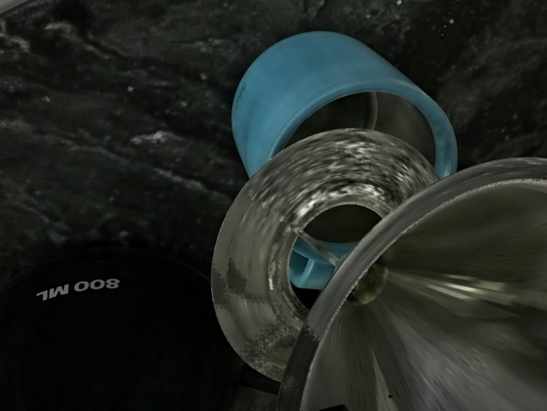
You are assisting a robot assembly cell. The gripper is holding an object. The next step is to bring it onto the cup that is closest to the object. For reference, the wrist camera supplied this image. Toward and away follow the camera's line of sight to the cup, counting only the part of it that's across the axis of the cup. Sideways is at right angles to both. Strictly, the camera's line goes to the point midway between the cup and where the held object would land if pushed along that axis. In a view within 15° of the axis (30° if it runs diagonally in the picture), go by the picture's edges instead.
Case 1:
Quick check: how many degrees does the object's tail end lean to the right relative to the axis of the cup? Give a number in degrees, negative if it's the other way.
14
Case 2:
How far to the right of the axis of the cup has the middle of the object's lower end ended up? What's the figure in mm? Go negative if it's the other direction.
-23.6
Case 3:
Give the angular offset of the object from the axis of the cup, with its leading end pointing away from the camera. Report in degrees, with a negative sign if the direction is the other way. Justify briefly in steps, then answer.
If it were straight, the object would be seen about 40° from end-on
It's seen about 34° from end-on
Its tail end leans 40 - 34 = 6° nearer to the camera, so its leading end points further from the camera
=> 6
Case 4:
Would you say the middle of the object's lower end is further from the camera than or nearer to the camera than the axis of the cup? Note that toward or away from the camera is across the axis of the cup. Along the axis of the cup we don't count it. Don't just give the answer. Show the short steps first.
Leading end at (342, 260), cup at (365, 180)
Gap along the axis ≈ 20.0 mm
Pushed straight on, it lands at (327, 231)
Its miss has a component of 23.0 px further from the camera
Scale that way ≈ 2.06 px/mm
Offset = 23.0 / 2.06 = 11.2 mm
=> further
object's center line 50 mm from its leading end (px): (419, 320)
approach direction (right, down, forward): [-0.27, -0.42, 0.87]
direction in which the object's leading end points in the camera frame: [-0.41, -0.18, 0.90]
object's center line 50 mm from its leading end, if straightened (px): (394, 358)
